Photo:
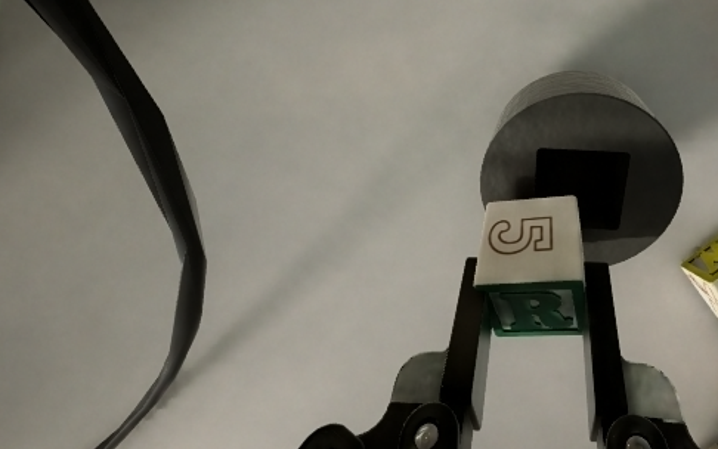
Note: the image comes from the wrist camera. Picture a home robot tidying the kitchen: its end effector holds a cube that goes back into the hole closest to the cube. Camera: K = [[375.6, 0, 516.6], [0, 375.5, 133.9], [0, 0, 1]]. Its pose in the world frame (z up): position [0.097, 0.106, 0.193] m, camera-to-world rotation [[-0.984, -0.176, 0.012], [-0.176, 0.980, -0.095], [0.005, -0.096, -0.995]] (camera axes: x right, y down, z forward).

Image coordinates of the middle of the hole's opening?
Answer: (579, 190)
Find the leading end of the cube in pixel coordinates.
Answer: (536, 227)
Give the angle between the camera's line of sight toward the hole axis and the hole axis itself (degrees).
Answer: 30 degrees
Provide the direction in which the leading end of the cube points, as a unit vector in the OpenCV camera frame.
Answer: [0.07, -0.60, 0.80]
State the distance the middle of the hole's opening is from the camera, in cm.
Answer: 13.7 cm
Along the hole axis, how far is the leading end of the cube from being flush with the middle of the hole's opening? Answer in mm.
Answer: 7 mm
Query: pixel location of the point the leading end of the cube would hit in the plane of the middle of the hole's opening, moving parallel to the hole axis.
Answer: (537, 216)
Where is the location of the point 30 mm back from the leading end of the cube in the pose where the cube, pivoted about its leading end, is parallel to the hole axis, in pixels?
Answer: (533, 291)
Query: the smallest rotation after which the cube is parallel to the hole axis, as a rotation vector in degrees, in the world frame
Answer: [15, 3, -1]
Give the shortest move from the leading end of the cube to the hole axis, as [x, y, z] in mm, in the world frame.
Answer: [-12.7, -12.1, 6.3]
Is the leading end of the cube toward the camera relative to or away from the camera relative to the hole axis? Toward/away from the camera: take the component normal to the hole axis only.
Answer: Away
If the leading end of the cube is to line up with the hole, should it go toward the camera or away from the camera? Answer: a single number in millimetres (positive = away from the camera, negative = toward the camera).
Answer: -10
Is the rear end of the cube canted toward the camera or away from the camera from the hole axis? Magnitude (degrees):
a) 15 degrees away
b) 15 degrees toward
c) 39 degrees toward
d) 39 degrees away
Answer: a
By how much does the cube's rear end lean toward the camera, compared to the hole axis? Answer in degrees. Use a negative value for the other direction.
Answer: -15
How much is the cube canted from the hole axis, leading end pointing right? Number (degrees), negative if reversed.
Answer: 1
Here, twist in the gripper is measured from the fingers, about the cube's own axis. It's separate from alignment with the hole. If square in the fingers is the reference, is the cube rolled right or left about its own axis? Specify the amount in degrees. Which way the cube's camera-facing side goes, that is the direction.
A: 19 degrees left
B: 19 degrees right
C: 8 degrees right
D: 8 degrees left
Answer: D
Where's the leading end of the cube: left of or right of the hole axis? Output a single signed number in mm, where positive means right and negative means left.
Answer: -16
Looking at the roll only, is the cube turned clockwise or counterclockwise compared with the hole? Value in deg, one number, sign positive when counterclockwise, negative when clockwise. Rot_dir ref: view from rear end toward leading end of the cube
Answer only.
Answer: 11
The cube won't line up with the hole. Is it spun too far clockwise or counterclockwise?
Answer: It's spun 11° too far counterclockwise.
